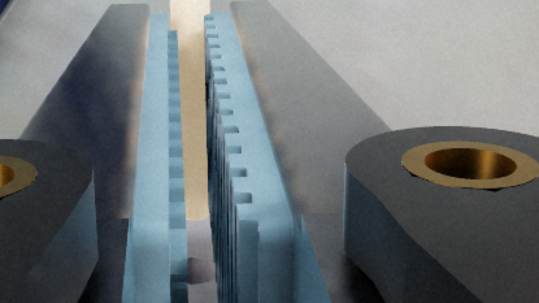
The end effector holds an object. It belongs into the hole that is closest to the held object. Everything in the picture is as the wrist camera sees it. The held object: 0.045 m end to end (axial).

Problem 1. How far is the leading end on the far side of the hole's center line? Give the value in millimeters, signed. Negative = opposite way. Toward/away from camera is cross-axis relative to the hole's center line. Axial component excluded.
2.7

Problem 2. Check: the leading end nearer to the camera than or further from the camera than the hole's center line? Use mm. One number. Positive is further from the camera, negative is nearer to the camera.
2.7

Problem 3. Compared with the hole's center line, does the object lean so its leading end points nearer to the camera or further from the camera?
Nearer

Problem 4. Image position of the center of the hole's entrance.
(192, 270)

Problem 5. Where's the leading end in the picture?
(195, 216)

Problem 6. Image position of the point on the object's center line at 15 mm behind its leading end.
(192, 95)

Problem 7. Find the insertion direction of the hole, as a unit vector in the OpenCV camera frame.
[0.01, 0.93, 0.36]

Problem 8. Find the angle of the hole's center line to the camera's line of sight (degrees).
62

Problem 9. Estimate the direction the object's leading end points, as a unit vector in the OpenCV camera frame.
[0.03, 0.95, 0.30]

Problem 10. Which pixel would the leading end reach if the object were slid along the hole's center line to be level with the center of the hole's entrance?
(195, 260)

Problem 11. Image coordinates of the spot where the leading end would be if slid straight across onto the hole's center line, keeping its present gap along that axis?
(191, 226)
